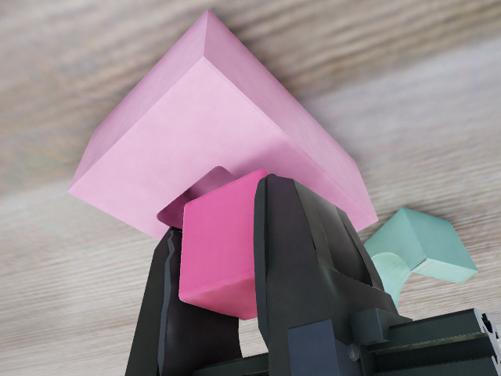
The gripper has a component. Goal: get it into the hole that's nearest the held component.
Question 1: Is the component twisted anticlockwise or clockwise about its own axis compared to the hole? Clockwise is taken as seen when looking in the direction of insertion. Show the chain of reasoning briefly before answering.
Across its leading end, its midline runs from x=212, y=221 to x=291, y=190
Matched to the hole, that would run from x=216, y=223 to x=287, y=187
So it's rolled about 7° clockwise
So: Clockwise

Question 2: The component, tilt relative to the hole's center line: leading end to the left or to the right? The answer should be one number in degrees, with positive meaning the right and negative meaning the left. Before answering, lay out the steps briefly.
Leading end at x=249, y=207
20 mm back along its center line: x=253, y=268
If it were straight, that would be at x=253, y=261
The difference has a component of 0.6 px to the right
At about 3.64 px/mm, that's 0.6 / 3.64 = 0.2 mm
Its back end leans asin(0.2 / 20) = 1° that way, so its leading end points to the left
So: -1

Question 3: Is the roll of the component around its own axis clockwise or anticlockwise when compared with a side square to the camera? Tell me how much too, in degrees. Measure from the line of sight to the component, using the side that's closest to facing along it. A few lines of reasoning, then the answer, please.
Across its leading end, its midline runs from x=212, y=221 to x=291, y=190
Square to the camera, that would run from x=201, y=209 to x=297, y=204
So it's rolled about 33° anticlockwise
So: Anticlockwise, 33 deg

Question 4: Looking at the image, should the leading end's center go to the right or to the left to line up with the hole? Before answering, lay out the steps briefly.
Leading end at x=249, y=207, hole at x=221, y=216
Gap along the axis ≈ 4.3 mm
Pushed straight in, it lands at x=249, y=197
Its miss has a component of 28.0 px to the right
Scale that way ≈ 3.07 px/mm
Offset = 28.0 / 3.07 = 9.1 mm
So: Left

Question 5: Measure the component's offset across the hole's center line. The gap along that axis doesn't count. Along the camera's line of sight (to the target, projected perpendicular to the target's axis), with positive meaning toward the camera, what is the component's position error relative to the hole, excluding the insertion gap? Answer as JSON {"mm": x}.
{"mm": 9.0}

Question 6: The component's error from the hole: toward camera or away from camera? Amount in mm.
Toward camera, 9.0 mm.

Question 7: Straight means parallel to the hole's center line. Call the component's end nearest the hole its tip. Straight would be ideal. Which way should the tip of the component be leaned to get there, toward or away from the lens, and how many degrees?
Away from the lens, 12°

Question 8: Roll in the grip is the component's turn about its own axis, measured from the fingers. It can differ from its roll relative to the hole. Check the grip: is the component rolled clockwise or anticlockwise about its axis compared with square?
Clockwise

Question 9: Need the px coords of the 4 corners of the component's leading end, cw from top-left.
x=179, y=202, x=262, y=165, x=314, y=210, x=240, y=237

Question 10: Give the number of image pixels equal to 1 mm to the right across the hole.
3.0

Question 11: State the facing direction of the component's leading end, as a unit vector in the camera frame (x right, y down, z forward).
[-0.05, -0.83, 0.56]

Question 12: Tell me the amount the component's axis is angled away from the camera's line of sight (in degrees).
59 deg
